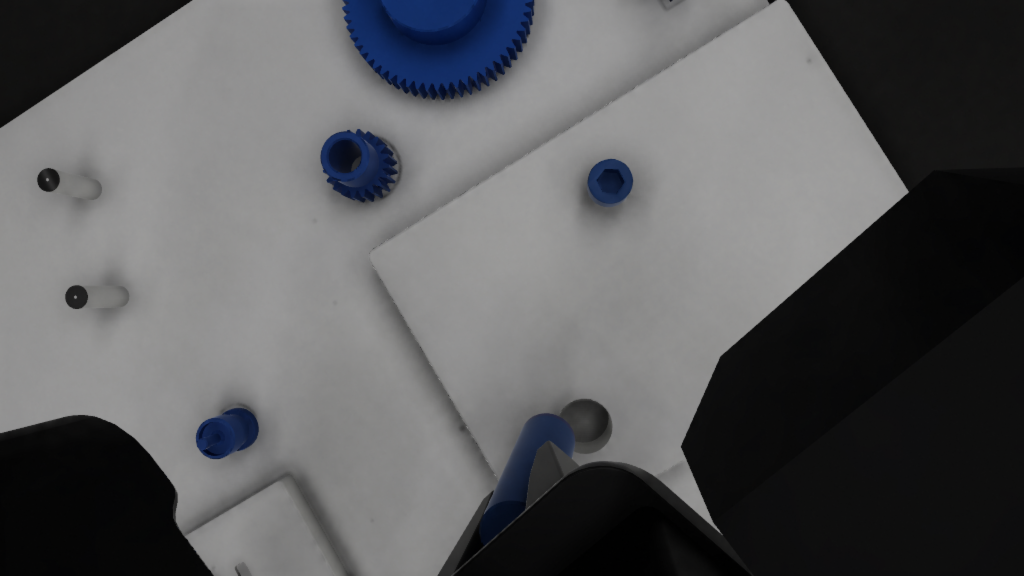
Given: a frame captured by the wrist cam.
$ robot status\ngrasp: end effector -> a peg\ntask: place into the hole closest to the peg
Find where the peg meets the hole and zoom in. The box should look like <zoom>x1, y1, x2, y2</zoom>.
<zoom>440, 360, 640, 560</zoom>
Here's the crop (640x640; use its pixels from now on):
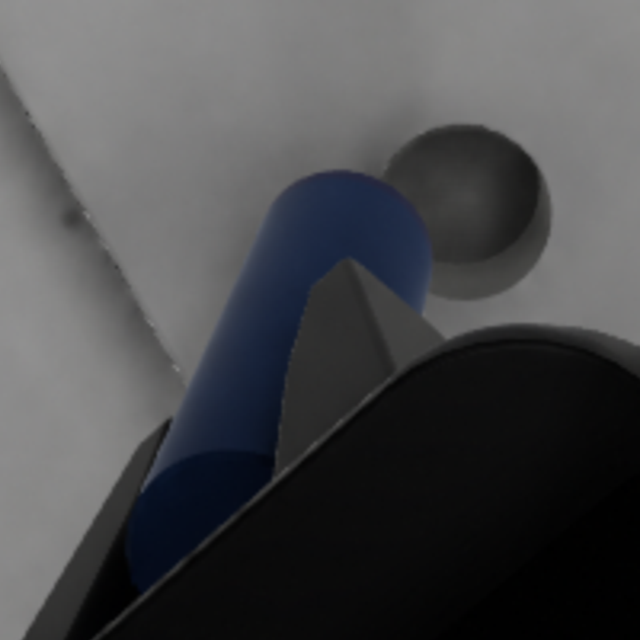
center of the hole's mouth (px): (462, 212)
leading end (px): (345, 251)
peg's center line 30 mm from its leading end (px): (289, 415)
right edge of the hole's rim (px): (551, 214)
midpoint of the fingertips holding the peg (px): (289, 401)
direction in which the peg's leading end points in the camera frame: [0.20, -0.17, 0.96]
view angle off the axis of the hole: 13°
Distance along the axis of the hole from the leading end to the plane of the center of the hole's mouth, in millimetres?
Can't tell exactly from nearly end-on: roughly 0 to 19 mm. A look from the side would settle it.
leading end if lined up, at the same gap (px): (467, 239)
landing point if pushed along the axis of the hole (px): (348, 223)
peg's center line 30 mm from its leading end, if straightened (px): (336, 347)
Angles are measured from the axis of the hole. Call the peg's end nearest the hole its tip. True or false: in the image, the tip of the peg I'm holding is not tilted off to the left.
True
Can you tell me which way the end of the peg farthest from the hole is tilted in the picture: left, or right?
Left
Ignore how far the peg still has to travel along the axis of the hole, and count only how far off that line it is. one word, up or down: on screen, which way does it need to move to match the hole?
up
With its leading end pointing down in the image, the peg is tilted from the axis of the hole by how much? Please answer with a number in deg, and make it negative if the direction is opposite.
-10
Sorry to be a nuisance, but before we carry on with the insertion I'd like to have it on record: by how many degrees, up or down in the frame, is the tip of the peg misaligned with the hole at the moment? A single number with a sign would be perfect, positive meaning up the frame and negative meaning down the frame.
+10°
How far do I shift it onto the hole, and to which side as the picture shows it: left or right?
11 mm to the right
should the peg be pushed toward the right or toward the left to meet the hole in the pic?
toward the right
